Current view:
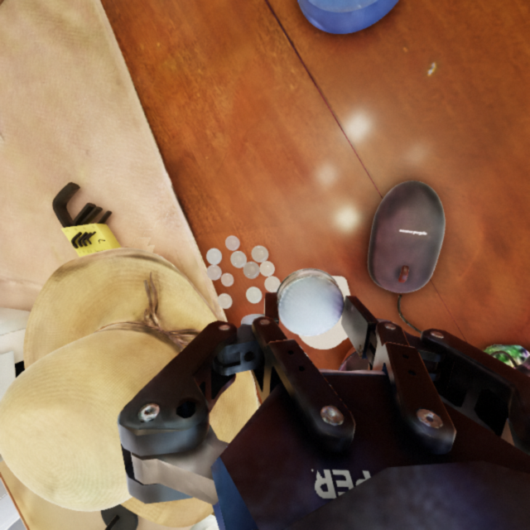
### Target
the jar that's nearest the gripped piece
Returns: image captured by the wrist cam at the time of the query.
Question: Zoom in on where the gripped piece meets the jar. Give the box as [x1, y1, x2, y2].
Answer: [200, 180, 390, 370]
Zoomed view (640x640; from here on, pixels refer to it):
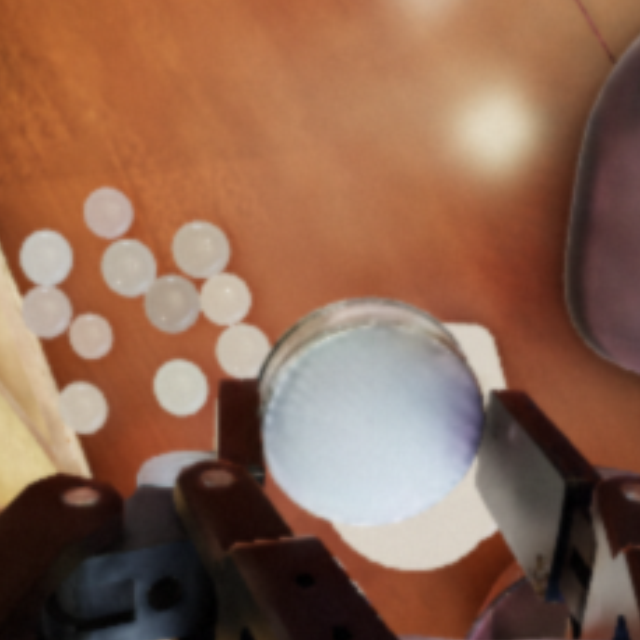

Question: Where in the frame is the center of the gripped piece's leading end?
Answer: (362, 402)

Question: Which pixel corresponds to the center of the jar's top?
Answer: (407, 484)

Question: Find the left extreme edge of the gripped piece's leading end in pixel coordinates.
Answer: (252, 386)

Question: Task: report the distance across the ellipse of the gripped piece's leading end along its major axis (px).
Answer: 222

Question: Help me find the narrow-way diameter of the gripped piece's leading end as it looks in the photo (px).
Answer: 199

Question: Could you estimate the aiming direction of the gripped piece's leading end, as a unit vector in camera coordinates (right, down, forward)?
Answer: [-0.02, -0.31, 0.95]

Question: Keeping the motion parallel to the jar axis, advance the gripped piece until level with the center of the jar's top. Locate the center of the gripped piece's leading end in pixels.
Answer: (368, 386)

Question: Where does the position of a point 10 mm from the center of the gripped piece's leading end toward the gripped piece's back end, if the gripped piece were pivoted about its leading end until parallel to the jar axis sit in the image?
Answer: (357, 415)

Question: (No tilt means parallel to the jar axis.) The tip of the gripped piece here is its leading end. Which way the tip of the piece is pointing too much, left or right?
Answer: It points too much to the left.

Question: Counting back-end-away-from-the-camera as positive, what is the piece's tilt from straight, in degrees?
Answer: 8 degrees

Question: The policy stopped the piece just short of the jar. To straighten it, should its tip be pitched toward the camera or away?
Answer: Its tip should be pitched away from the camera.

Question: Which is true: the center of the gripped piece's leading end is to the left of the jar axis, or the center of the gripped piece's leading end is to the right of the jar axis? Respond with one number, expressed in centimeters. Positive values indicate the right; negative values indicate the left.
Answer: -1.27

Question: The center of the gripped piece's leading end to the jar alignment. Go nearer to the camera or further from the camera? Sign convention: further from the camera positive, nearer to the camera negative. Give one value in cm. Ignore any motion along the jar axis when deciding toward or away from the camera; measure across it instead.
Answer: 1.86

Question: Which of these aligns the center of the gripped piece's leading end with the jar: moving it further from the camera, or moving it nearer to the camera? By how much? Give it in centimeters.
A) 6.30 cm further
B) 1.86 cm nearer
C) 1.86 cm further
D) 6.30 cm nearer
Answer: C
